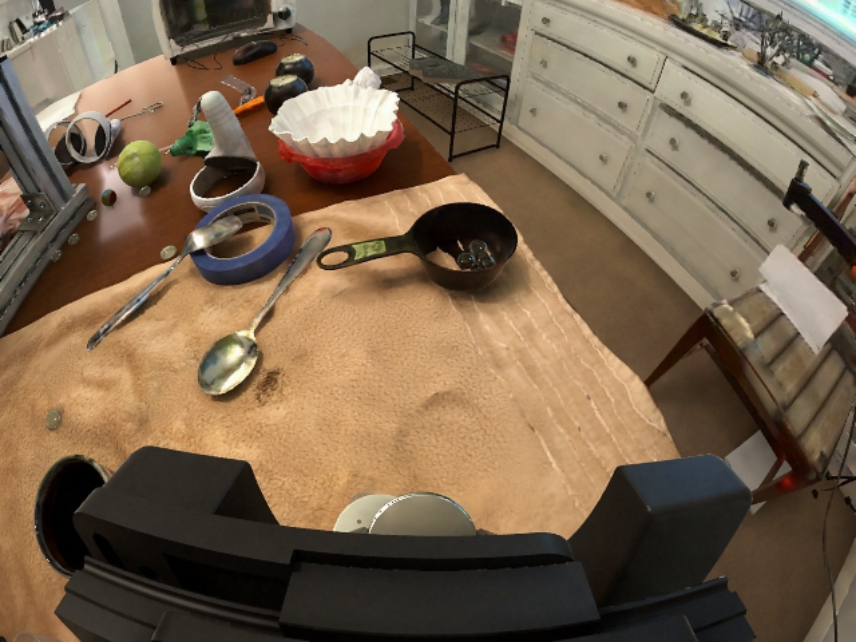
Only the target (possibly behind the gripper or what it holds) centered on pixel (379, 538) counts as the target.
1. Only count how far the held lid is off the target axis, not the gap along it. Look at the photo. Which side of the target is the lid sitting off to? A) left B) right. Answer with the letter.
B

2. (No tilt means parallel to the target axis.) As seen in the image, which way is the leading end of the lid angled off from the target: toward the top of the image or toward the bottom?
top

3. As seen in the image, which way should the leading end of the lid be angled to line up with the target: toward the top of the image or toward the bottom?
bottom

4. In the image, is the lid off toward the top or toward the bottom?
Bottom

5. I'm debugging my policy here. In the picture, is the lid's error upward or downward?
Downward

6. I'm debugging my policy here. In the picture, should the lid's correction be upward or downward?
Upward
